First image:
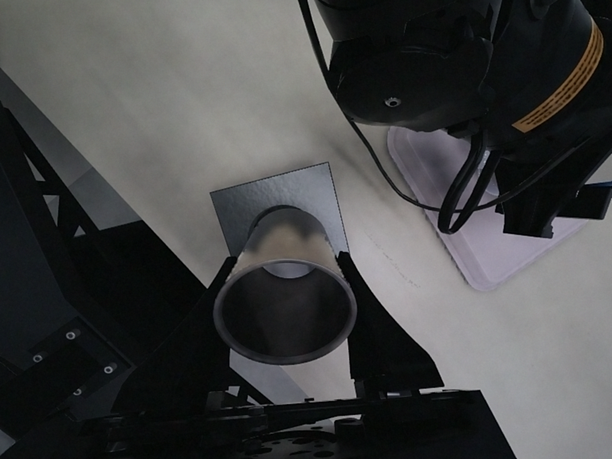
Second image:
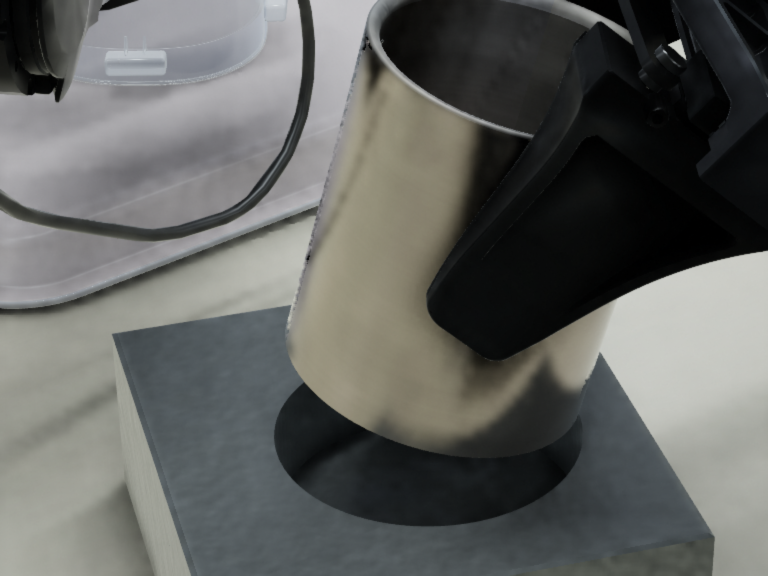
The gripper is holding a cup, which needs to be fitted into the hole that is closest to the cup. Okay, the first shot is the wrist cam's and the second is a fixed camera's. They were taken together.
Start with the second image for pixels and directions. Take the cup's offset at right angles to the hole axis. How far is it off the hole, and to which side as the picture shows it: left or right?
1.4 mm to the right
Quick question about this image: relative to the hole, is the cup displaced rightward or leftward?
It's displaced rightward.
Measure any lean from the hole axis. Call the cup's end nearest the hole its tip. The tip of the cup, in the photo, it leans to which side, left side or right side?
left
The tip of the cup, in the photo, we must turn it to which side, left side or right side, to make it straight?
right
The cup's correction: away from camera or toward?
Toward the camera.
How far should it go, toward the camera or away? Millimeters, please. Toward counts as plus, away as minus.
+6.5 mm
